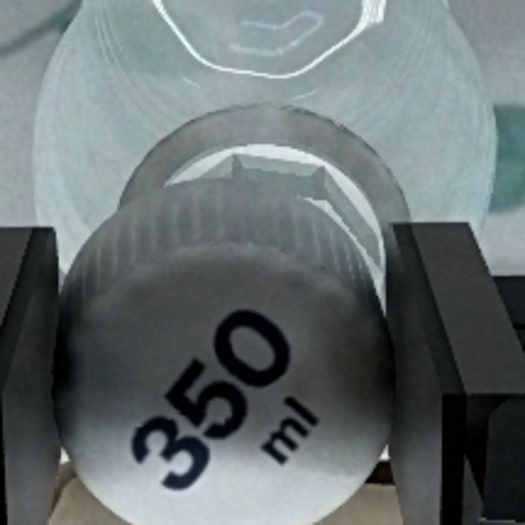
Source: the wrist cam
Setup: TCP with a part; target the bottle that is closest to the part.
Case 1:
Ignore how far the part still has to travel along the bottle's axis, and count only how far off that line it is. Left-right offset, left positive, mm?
4 mm
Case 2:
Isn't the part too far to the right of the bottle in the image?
No
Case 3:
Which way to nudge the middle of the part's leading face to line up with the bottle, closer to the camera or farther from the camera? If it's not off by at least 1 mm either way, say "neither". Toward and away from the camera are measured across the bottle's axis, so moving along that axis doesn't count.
farther
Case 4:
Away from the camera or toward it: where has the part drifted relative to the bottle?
Toward it
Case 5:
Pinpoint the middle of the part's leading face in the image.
(217, 324)
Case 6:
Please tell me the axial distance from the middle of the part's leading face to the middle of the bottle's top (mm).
13 mm
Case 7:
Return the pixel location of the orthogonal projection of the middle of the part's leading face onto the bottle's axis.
(261, 356)
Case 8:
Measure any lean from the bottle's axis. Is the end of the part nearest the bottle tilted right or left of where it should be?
left
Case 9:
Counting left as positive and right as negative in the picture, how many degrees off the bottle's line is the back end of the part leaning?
-4.6°
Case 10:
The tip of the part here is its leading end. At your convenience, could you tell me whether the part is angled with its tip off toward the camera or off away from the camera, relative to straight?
Toward
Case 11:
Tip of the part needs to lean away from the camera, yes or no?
Yes
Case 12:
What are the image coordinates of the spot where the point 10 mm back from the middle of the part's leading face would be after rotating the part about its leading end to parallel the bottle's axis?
(214, 370)
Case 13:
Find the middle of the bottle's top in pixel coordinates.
(262, 301)
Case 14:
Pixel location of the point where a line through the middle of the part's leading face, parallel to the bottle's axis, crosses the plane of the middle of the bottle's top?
(221, 272)
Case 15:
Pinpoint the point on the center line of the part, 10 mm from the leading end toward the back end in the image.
(223, 378)
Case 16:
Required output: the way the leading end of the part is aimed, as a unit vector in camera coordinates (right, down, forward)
[-0.02, -0.32, 0.95]
